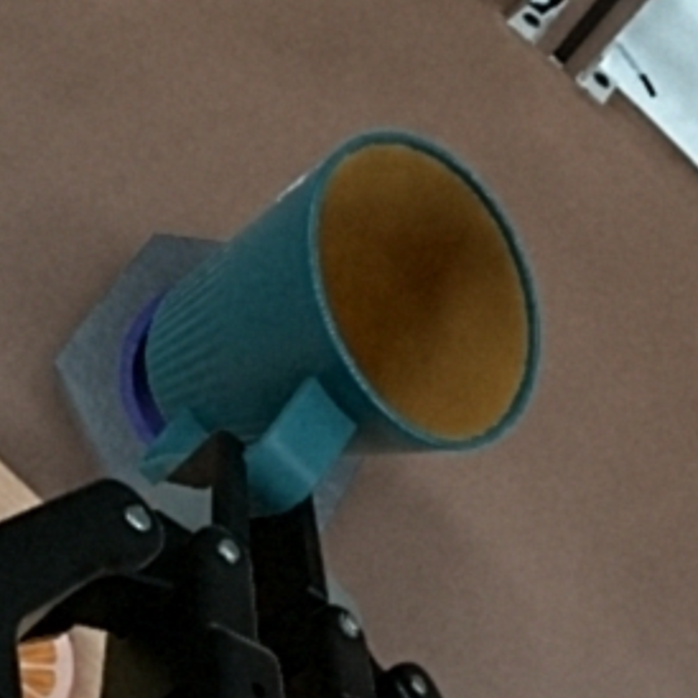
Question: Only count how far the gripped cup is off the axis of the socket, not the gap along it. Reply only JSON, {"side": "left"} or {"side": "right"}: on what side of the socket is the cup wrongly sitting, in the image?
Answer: {"side": "left"}
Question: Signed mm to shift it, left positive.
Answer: -2.8 mm
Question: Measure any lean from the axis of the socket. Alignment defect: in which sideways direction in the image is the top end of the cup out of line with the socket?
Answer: Right
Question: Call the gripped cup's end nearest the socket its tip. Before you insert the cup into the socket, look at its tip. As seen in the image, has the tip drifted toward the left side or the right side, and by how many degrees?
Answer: The left side, 18 degrees
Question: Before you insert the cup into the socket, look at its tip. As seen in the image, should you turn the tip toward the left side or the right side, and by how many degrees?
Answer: The right side, 18 degrees
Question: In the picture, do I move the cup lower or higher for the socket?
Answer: Move it higher in the picture.
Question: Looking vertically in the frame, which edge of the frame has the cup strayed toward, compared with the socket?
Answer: The bottom edge
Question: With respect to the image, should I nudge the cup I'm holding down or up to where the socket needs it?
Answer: up
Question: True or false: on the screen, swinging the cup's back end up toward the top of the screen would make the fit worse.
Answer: False
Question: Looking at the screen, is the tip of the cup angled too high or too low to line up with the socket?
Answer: Too high
